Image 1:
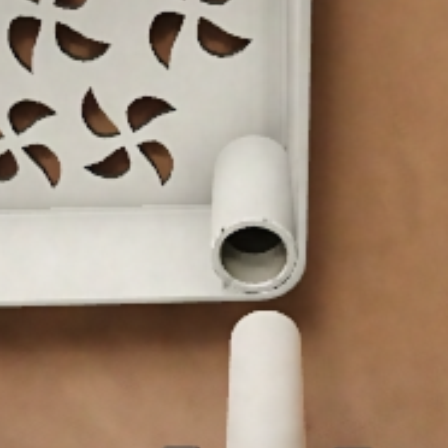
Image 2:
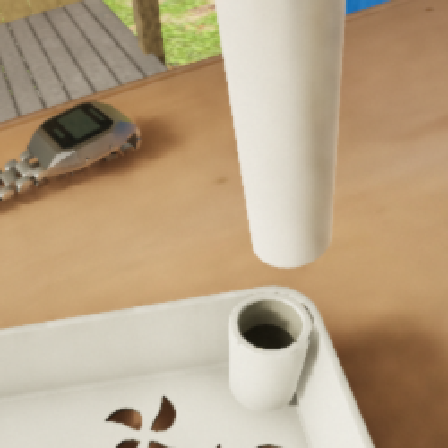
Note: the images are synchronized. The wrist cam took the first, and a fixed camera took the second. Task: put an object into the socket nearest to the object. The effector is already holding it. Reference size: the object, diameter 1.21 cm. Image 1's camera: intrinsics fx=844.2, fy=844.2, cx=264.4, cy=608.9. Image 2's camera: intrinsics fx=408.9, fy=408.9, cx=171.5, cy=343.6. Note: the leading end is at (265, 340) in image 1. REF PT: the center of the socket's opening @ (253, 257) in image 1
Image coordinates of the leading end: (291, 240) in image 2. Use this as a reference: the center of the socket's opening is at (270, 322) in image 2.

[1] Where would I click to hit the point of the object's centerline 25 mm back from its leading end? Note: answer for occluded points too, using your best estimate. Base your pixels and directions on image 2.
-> (283, 78)
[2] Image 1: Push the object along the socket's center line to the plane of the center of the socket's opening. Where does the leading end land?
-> (265, 267)
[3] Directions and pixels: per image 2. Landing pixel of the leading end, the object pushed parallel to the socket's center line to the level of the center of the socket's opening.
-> (279, 312)
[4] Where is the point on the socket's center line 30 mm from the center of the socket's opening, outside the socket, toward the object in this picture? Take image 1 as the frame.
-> (253, 378)
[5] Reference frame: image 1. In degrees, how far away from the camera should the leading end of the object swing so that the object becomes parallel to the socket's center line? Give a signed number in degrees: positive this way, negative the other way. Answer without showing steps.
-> -9
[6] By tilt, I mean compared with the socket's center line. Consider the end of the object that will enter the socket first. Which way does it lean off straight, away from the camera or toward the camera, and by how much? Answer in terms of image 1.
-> Away from the camera, 9°
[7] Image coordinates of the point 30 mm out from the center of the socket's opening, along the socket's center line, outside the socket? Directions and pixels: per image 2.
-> (288, 190)
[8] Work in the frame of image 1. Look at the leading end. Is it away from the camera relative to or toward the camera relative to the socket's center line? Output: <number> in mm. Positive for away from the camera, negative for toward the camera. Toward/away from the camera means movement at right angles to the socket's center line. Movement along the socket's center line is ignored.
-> 2
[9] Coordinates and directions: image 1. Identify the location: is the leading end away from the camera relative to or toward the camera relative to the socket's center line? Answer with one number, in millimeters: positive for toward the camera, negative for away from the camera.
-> -2
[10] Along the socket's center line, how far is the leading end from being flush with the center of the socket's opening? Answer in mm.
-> 19 mm
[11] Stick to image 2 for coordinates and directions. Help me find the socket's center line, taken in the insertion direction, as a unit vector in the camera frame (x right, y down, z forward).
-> [0.12, 0.56, 0.82]
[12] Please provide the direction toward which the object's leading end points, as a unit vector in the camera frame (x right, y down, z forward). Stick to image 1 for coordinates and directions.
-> [0.00, -0.78, 0.62]
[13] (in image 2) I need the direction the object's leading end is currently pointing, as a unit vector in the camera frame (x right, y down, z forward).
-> [0.27, 0.52, 0.81]
